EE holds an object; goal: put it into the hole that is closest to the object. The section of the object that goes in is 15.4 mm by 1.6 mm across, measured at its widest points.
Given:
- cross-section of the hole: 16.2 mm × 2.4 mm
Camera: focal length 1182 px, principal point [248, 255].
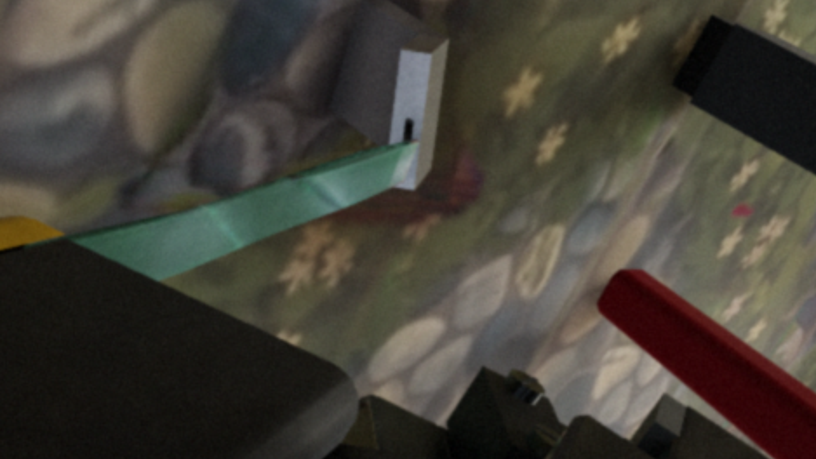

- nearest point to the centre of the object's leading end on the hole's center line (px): [405, 148]

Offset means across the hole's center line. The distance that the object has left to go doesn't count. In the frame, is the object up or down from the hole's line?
It's down from the line in the frame.

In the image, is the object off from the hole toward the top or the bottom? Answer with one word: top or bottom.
bottom

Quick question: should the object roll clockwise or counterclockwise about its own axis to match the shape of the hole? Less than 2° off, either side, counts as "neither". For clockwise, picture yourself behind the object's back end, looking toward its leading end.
counterclockwise

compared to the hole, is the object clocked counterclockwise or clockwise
clockwise
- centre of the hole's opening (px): [406, 147]
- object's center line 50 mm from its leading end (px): [360, 176]

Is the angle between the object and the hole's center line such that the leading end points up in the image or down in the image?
down

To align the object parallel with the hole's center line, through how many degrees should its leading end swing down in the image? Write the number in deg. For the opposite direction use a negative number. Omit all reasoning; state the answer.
-8
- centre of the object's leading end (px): [409, 160]
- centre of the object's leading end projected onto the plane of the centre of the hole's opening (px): [410, 159]
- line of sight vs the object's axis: 17°
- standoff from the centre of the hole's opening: 1 mm
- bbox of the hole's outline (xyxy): [400, 122, 412, 171]

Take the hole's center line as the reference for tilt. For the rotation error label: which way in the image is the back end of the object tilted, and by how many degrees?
Left, 5°
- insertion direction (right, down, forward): [0.32, -0.30, 0.90]
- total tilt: 9°
